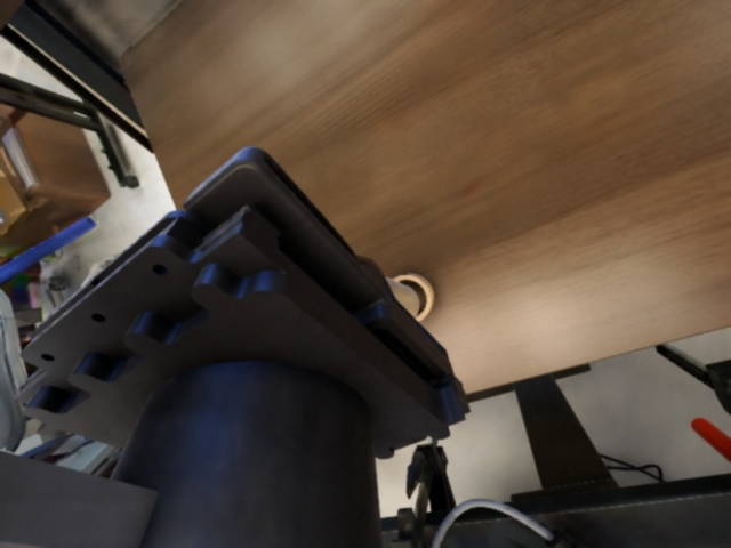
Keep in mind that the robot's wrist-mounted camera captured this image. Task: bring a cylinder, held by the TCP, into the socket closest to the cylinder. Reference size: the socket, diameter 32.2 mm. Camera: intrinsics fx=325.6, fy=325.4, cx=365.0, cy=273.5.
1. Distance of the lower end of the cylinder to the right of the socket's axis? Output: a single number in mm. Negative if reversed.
0
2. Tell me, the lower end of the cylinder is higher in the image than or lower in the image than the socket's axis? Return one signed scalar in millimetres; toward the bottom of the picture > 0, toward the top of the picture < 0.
0
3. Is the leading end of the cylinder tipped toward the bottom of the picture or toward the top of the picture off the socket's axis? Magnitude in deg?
Hard to tell from this view: somewhere between 3.0° up and 25.0° down. I'd look again from closer, or from another side.
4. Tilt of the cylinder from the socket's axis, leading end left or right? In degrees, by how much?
Hard to tell from this view: somewhere between 4.0° left and 25.0° right. A closer look or another angle would help.
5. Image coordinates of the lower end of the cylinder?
[401, 304]
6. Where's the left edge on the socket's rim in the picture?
[387, 298]
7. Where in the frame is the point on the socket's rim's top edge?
[407, 279]
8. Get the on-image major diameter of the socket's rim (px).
40
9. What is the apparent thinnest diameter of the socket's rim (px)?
38
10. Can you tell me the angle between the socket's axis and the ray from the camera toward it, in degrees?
15.1
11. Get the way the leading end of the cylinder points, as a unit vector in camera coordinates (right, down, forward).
[0.44, 0.17, 0.88]
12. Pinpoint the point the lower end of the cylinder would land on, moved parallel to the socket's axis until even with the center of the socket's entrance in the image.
[406, 299]
